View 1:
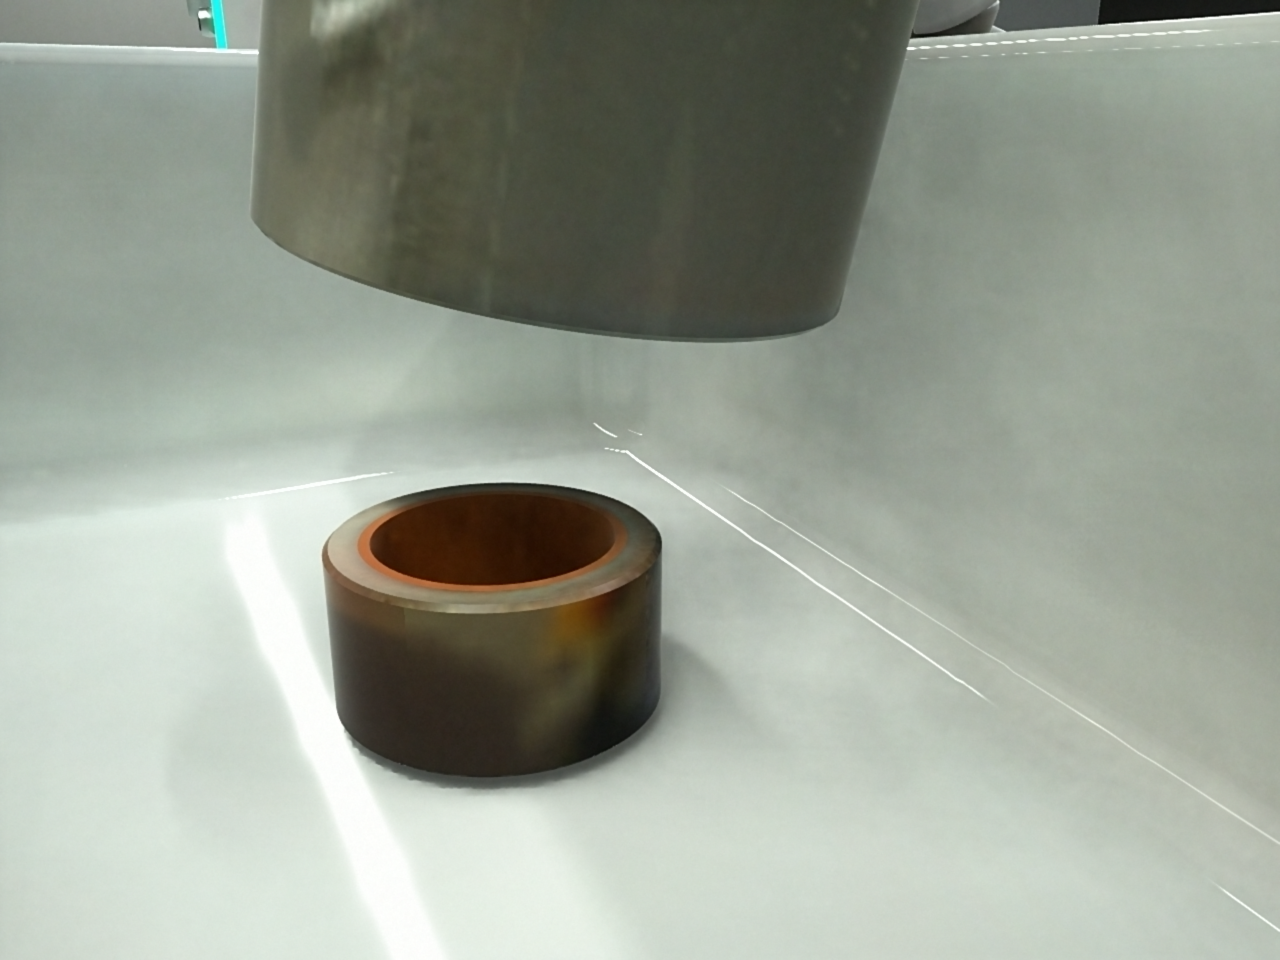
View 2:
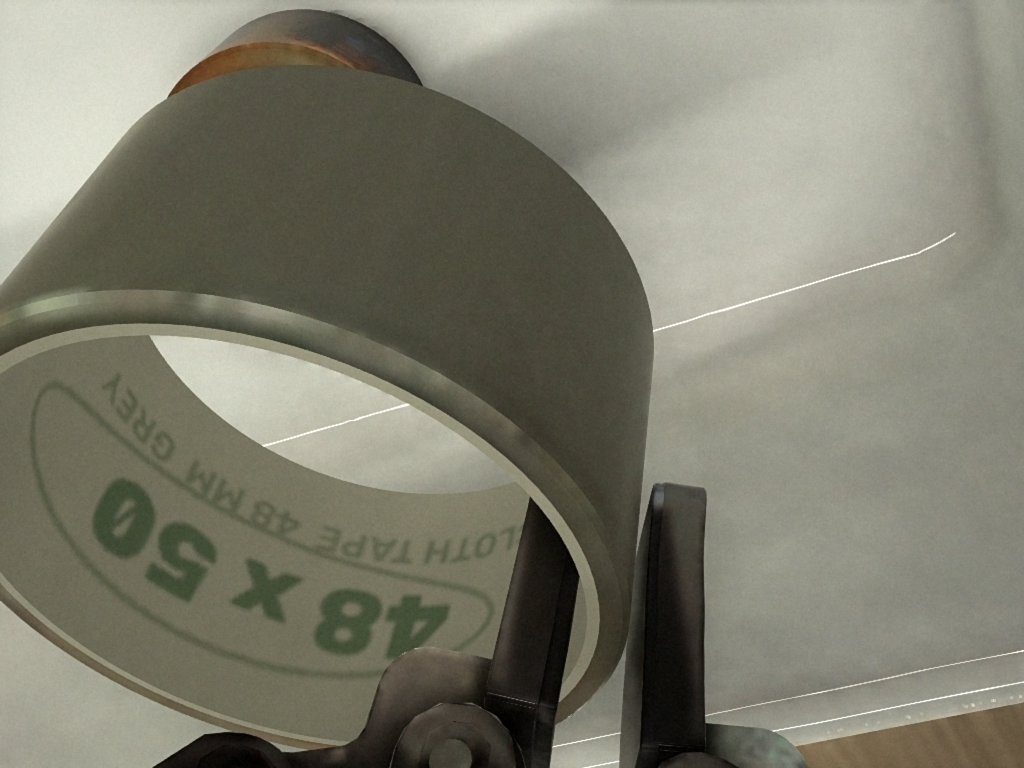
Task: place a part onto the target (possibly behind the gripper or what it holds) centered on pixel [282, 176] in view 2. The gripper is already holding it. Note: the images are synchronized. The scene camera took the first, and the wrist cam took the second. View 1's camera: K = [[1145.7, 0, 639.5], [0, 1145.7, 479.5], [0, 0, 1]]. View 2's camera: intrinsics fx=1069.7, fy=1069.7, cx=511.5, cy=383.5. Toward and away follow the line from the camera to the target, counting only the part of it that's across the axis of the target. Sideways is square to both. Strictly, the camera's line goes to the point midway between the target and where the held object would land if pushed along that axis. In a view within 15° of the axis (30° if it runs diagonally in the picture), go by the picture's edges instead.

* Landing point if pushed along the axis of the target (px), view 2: [409, 227]
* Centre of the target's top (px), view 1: [492, 535]
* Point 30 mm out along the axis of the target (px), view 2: [232, 248]

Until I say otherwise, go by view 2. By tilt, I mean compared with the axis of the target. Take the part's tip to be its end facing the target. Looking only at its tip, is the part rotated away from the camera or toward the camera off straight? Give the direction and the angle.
Toward the camera, 11°
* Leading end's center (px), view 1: [556, 251]
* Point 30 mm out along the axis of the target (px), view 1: [483, 324]
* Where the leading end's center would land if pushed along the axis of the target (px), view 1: [561, 483]
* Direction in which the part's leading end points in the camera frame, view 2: [0.16, -0.68, 0.72]
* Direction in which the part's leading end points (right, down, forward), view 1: [-0.18, 0.91, 0.38]
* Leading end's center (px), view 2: [370, 326]
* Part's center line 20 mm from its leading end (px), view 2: [335, 417]

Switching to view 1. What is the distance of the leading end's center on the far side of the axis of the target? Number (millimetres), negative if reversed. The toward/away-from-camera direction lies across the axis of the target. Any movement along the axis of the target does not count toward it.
21.7
